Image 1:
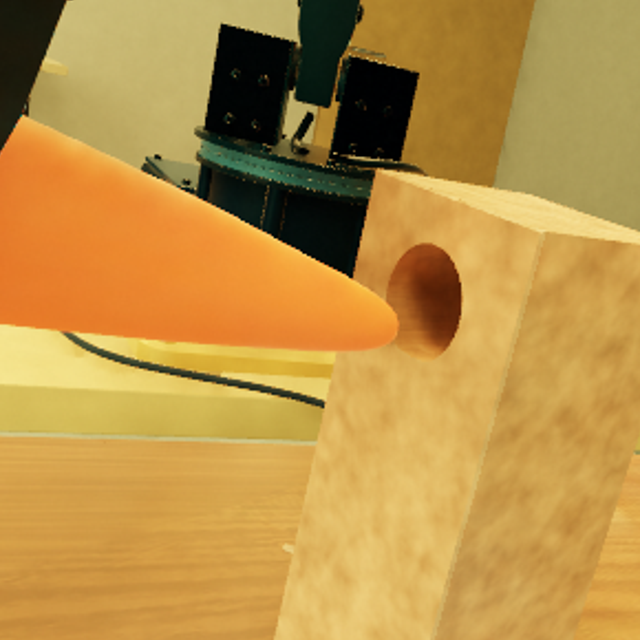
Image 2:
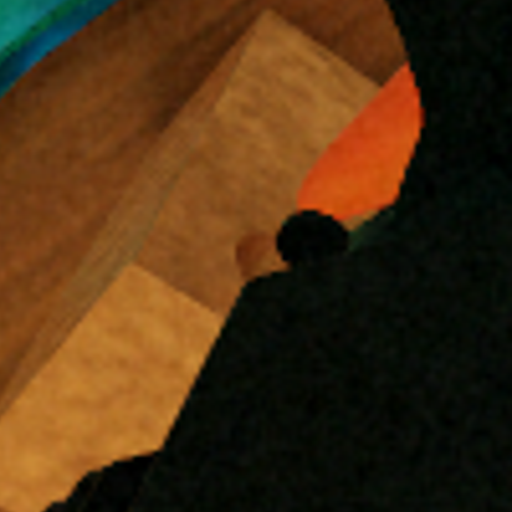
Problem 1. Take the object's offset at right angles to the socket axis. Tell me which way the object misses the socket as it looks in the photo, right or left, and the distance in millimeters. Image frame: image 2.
Left, 5 millimeters
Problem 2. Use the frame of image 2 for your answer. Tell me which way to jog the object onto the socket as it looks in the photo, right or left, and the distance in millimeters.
Right, 5 millimeters
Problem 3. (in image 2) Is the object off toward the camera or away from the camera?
away from the camera
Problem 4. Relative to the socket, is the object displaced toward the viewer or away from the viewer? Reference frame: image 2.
Away from the viewer
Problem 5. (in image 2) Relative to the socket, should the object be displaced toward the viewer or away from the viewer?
Toward the viewer
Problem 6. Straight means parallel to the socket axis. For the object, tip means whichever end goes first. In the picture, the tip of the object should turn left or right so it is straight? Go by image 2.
right
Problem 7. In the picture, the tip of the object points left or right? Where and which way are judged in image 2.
left
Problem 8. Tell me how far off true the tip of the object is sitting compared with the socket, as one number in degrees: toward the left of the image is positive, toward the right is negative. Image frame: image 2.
13°
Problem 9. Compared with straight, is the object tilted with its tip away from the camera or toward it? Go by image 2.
It's tilted with its tip away from the camera.
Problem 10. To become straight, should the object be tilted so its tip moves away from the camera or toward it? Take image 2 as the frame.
It should be tilted so its tip moves toward the camera.
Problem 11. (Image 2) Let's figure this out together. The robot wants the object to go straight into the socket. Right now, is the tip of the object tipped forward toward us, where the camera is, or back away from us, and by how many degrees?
Back away from us, 6 degrees.
